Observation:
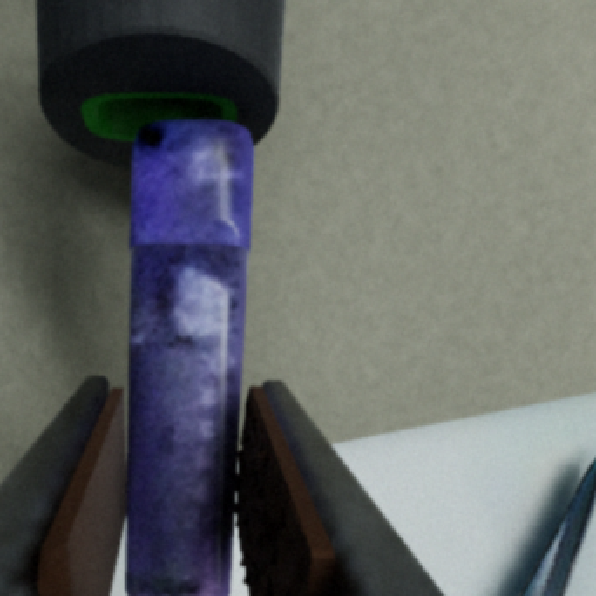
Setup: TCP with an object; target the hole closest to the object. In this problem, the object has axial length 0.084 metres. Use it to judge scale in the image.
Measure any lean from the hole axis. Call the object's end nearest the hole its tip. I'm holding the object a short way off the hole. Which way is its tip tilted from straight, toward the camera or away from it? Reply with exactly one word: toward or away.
away
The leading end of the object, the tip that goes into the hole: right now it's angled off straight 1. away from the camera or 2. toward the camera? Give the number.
1
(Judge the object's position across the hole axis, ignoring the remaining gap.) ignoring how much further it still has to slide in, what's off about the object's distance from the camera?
it's too close
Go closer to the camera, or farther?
Farther.
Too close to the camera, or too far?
Too close.
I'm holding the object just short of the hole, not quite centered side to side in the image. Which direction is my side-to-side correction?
Leftward.
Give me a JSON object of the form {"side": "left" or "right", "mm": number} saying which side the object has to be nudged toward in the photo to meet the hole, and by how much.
{"side": "left", "mm": 6}
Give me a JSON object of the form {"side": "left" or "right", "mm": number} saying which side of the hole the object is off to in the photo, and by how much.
{"side": "right", "mm": 6}
